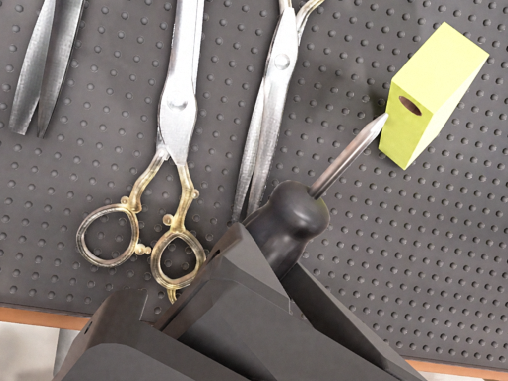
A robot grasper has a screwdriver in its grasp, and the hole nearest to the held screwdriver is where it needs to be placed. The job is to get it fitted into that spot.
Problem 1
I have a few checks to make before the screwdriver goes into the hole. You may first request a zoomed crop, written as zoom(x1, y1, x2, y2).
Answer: zoom(330, 70, 470, 210)
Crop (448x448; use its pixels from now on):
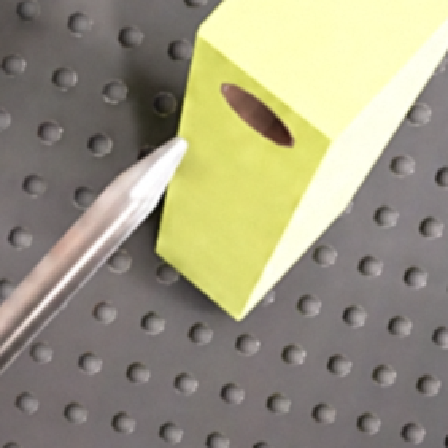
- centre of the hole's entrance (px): (257, 115)
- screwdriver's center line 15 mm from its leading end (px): (82, 250)
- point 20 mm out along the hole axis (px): (116, 268)
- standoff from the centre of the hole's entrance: 5.4 mm
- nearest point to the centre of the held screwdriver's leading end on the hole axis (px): (218, 157)
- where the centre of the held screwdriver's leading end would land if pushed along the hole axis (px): (221, 98)
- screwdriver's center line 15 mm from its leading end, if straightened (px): (81, 250)

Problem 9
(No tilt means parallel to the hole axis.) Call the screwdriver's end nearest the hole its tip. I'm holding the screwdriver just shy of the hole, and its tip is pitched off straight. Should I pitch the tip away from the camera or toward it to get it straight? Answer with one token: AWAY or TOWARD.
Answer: AWAY

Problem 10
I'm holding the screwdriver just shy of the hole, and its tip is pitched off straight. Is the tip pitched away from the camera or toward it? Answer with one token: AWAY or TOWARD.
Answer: TOWARD

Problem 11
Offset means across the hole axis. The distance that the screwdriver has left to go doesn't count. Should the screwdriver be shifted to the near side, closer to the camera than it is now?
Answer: Yes

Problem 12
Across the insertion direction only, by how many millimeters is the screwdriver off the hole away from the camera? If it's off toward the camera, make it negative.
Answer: +3.6 mm

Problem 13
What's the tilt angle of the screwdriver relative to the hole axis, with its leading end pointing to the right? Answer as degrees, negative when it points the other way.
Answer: 0
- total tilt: 20°
